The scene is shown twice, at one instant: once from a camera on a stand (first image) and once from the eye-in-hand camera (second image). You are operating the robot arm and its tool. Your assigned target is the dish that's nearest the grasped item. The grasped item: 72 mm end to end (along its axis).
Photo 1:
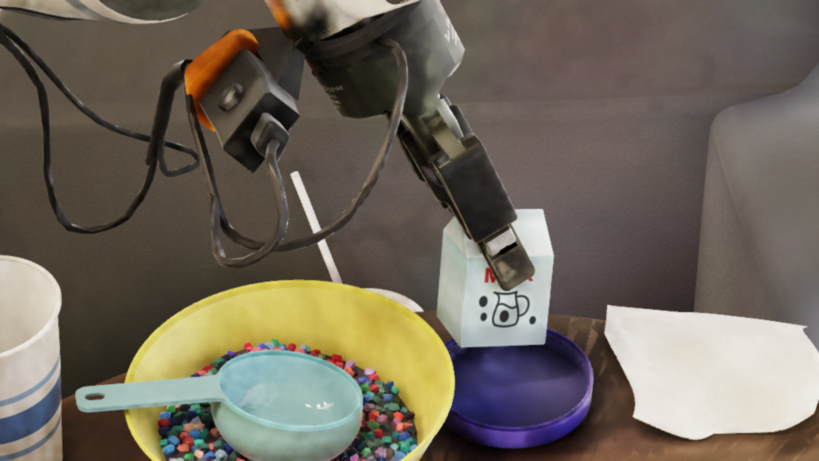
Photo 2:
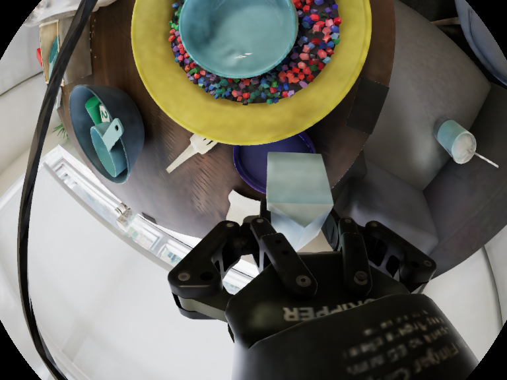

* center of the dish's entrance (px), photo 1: (511, 373)
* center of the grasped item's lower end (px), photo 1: (490, 330)
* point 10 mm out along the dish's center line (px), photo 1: (511, 360)
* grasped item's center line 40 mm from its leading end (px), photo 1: (495, 265)
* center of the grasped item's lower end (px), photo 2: (291, 171)
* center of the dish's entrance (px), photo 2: (272, 163)
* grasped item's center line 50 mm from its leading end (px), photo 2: (294, 217)
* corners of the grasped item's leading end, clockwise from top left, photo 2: (267, 150), (321, 153), (311, 189), (266, 187)
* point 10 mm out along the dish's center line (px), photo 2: (269, 168)
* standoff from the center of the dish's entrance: 14.2 mm
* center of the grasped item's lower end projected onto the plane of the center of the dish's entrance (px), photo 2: (294, 164)
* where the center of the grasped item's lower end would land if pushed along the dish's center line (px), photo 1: (490, 349)

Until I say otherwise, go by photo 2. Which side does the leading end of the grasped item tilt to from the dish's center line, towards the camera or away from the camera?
towards

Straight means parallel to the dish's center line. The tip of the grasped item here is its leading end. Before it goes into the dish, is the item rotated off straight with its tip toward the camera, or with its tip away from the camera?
It's rotated with its tip toward the camera.

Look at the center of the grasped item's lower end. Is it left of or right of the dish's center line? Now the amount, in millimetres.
right, 21.4 mm

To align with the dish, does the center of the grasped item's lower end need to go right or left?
left

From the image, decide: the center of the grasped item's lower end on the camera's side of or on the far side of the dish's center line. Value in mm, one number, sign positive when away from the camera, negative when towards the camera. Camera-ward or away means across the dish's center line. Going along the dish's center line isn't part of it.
-11.2

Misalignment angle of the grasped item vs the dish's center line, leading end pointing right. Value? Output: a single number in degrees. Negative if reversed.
-18
